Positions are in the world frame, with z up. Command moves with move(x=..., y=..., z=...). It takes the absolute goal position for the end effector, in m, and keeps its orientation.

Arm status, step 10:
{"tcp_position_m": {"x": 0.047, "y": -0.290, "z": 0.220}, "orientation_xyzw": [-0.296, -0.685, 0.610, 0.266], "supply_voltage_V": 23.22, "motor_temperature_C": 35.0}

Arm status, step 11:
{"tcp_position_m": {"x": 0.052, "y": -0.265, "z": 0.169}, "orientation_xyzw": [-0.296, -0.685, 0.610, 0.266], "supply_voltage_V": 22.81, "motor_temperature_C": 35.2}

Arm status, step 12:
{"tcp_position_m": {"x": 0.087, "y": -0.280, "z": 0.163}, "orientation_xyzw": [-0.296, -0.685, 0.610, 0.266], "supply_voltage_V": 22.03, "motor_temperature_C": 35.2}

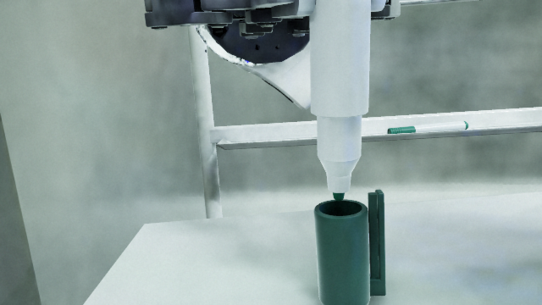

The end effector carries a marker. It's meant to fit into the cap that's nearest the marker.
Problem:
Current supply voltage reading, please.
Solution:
22.03 V
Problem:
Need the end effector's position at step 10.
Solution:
{"x": 0.047, "y": -0.290, "z": 0.220}
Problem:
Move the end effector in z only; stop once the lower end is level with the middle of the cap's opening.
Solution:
move(x=0.087, y=-0.280, z=0.161)
